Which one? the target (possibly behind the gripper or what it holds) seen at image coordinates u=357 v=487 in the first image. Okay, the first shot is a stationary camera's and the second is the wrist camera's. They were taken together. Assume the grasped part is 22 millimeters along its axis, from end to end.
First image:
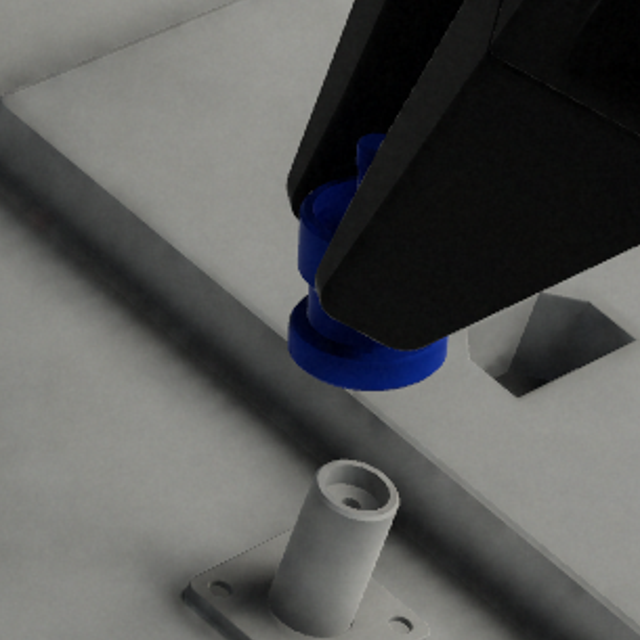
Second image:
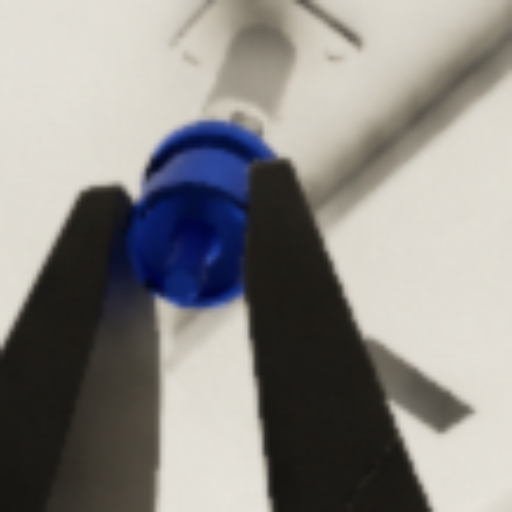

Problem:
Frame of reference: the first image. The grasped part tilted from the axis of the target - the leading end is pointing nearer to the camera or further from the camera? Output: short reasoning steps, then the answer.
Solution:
If it were straight, the grasped part would be seen about 54° from end-on
It's seen about 58° from end-on
Its rear end leans 58 - 54 = 4° further from the camera, so its leading end points nearer to the camera
Answer: Nearer
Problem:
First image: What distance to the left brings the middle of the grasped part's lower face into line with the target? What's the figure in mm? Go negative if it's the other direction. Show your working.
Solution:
Leading end at (367, 351), target at (357, 487)
Gap along the axis ≈ 14.4 mm
Pushed straight on, it lands at (322, 467)
Its miss has a component of 40.3 px to the left
Scale that way ≈ 10.86 px/mm
Offset = 40.3 / 10.86 = 3.7 mm
Answer: -3.7
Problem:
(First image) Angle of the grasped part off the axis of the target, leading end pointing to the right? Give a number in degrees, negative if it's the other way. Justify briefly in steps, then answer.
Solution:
Leading end at (367, 351)
20 mm back along its center line: (376, 161)
If it were straight, that would be at (432, 183)
The difference has a component of 60.4 px to the left
At about 11.21 px/mm, that's 60.4 / 11.21 = 5.4 mm
Its rear end leans asin(5.4 / 20) = 16° that way, so its leading end points to the right
Answer: 16
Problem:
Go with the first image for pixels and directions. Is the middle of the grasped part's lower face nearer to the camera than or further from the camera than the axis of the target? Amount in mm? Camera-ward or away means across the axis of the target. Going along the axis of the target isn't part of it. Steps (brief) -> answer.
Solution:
The first image: leading end at (367, 351), target at (357, 487)
The second image: leading end at (215, 183), target at (234, 127)
Let g be the gap along the axis, d the offset away from the first image's camera, and s the offset to the right in the first image
s ≈ -3.7 mm
In the first image it looks 11.9 mm out along the axis: 0.79 g + 0.61 d = 11.9
In the second image it looks 0.2 mm across the axis (right is positive): 0.98 d + 0.17 s = 0.2
Solving: g = 14.4 mm, d = 0.8 mm
Answer: Further, 0.8 mm
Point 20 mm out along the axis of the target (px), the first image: (421, 325)
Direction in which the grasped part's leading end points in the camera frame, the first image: [-0.06, 0.85, 0.52]
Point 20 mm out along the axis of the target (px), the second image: (190, 243)
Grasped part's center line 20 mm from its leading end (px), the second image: (184, 273)
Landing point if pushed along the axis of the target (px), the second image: (246, 103)
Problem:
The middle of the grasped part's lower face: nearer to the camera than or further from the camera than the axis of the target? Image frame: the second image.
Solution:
Nearer
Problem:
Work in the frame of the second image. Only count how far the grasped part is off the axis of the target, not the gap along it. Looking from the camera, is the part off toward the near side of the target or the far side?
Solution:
Near side
